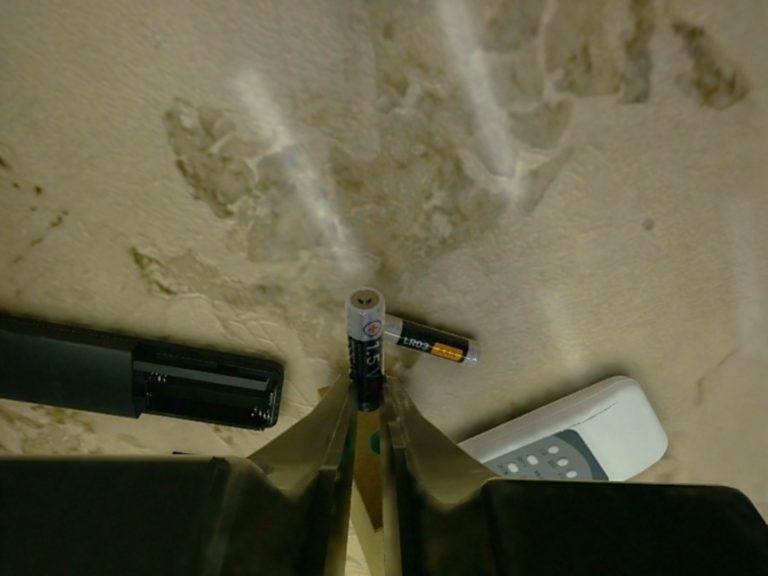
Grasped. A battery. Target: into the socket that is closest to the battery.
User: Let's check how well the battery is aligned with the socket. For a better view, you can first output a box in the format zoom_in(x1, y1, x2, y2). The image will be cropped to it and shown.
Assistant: zoom_in(240, 260, 480, 500)
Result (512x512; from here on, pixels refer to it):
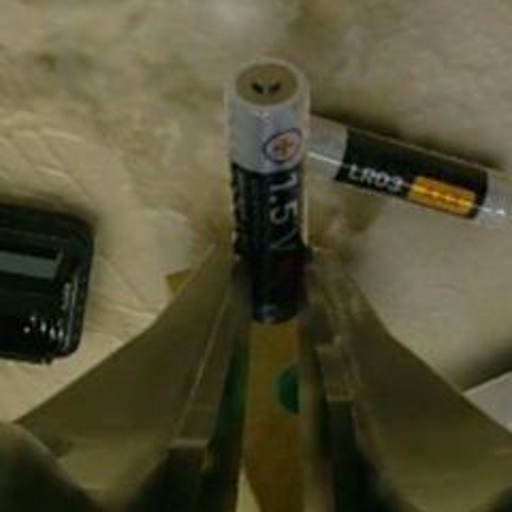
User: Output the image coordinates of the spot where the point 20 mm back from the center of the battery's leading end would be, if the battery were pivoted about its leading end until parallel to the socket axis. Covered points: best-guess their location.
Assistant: [270, 194]
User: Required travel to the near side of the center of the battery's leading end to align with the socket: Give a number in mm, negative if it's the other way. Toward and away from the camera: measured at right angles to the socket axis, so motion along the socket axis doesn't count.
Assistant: -2.3
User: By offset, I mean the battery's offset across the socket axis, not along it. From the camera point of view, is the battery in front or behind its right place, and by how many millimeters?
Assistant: In front, 2.3 mm
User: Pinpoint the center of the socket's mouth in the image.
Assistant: [309, 388]
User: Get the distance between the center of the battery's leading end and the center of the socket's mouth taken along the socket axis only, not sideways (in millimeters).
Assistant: 23.0 mm
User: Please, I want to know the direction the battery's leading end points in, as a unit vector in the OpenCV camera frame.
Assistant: [-0.01, 0.76, 0.65]
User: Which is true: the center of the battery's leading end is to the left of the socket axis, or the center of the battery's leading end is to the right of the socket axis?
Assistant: Left
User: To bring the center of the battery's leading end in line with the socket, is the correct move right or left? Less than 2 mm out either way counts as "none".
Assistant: Right
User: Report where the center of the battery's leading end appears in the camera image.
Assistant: [271, 297]
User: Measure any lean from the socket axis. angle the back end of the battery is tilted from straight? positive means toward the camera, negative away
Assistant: +8.6°
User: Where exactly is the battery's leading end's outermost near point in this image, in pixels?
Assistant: [270, 327]
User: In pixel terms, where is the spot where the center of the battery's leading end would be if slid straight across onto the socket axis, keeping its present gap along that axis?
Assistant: [311, 286]
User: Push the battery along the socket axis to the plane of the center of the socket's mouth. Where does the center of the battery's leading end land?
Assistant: [271, 400]
